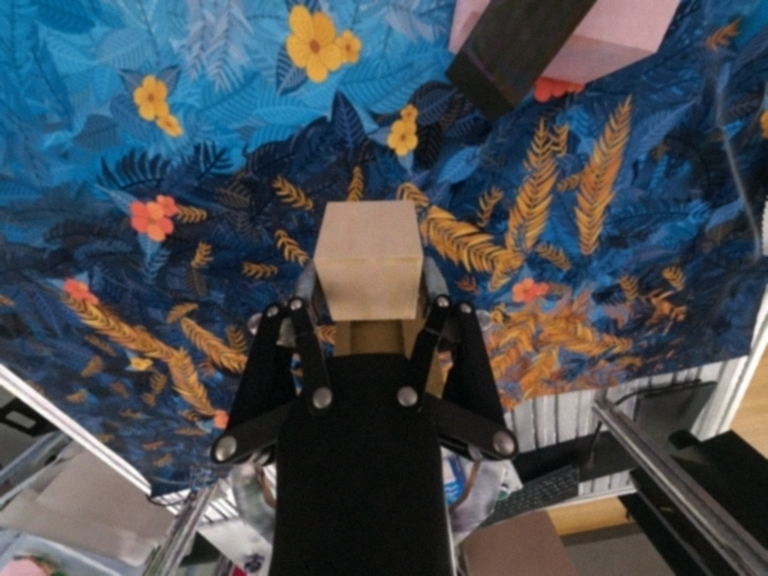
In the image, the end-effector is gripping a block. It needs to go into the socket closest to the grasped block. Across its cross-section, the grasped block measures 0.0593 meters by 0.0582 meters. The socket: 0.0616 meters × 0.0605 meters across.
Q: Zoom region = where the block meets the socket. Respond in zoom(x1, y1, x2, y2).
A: zoom(270, 190, 510, 430)
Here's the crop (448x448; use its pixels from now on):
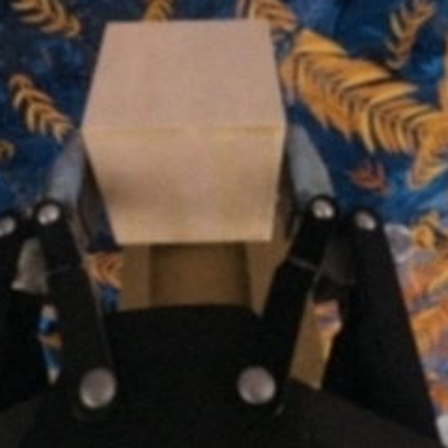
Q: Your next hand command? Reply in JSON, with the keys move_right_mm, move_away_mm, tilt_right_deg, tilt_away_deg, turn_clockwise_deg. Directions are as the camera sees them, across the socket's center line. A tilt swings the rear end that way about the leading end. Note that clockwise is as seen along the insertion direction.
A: {"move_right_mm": -0.7, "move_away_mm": 5.9, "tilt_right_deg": 0, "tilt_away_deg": 0, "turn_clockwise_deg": -2}
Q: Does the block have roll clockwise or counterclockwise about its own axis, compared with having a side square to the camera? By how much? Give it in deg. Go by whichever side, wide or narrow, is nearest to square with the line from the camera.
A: 4° clockwise
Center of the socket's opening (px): [199, 280]
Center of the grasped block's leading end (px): [194, 185]
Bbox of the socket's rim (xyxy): [144, 235, 256, 332]
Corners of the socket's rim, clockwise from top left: [149, 239], [246, 235], [256, 327], [144, 332]
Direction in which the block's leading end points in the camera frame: [0.02, 0.65, 0.76]
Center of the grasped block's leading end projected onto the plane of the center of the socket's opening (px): [201, 289]
